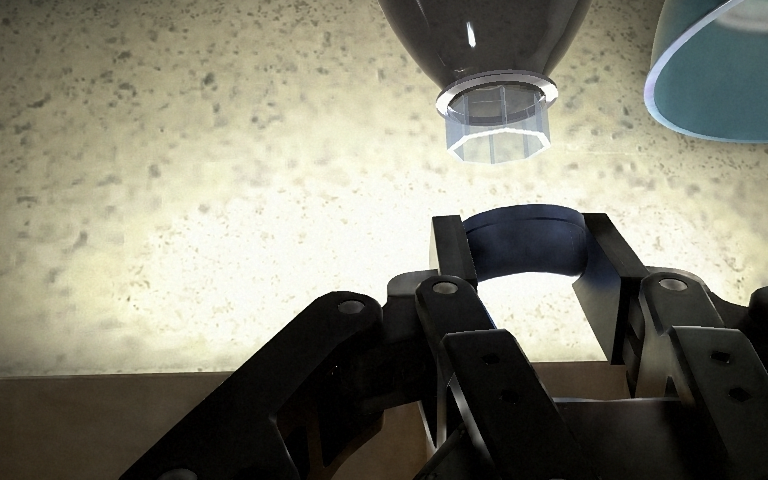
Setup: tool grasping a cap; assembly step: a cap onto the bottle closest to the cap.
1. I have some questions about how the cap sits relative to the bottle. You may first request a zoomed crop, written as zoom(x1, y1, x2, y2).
zoom(360, 90, 630, 360)
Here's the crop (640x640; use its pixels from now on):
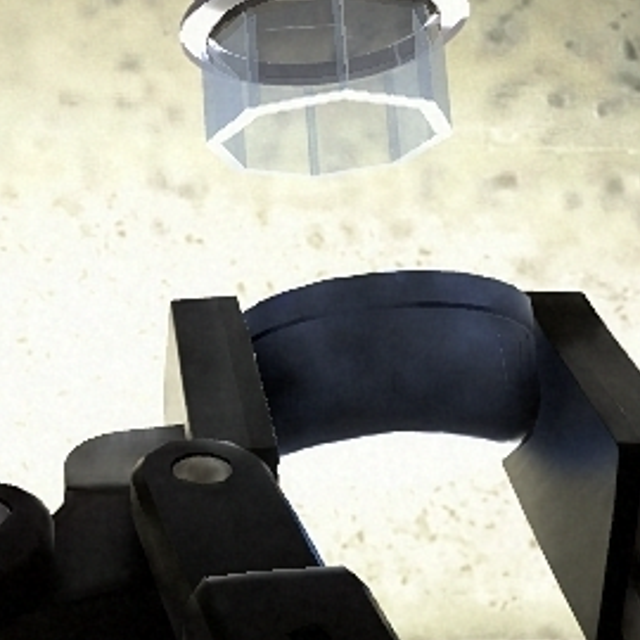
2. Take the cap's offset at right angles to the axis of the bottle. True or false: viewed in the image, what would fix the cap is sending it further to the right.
False
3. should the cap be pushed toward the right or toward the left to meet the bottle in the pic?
toward the left
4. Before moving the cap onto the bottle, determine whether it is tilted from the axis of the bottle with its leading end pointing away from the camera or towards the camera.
Away
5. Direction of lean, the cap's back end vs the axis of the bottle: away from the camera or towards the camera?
Towards
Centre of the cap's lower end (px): [375, 321]
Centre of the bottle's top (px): [329, 140]
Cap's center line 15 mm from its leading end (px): [389, 458]
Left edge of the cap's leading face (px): [224, 336]
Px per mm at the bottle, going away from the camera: 3.2
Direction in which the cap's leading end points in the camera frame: [-0.03, -0.95, 0.30]
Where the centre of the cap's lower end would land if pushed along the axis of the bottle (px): [362, 136]
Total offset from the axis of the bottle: 3.6 mm
